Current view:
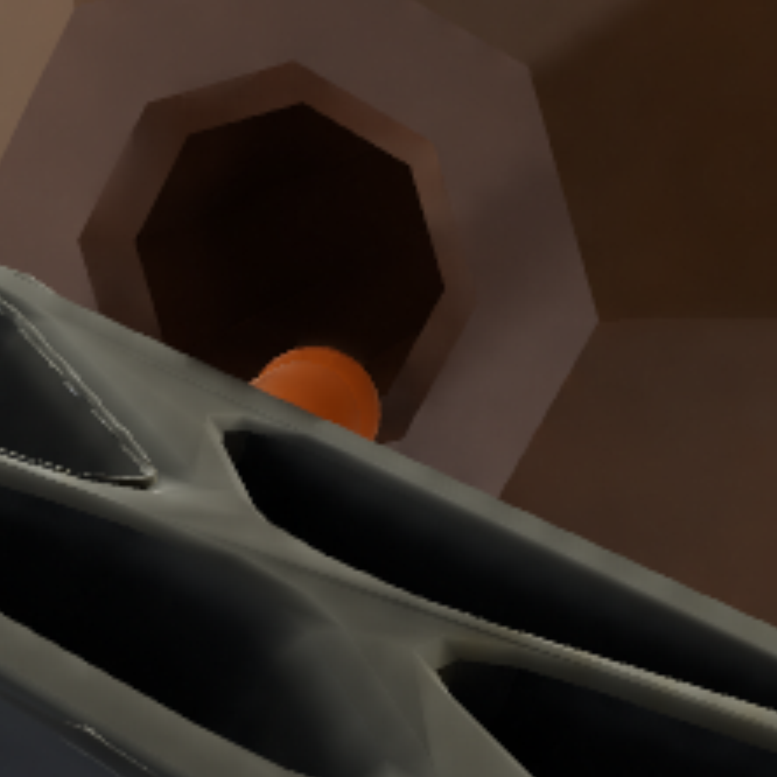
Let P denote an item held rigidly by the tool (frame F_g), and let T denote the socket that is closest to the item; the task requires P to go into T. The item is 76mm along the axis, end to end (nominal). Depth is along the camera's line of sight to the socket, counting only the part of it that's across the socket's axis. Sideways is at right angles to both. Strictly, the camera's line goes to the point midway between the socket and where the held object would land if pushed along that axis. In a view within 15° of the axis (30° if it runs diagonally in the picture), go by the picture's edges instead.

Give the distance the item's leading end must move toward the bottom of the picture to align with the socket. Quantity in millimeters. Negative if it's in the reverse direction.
-5

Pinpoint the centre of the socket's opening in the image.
(274, 270)

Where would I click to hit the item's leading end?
(333, 399)

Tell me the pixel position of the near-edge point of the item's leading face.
(383, 372)

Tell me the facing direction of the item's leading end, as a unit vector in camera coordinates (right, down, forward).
[0.28, -0.16, 0.95]

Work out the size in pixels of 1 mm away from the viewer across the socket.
26.2

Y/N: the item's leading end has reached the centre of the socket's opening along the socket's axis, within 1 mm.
Yes

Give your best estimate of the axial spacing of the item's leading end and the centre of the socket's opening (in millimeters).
1

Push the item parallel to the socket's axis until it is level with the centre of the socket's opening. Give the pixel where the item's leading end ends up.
(338, 396)
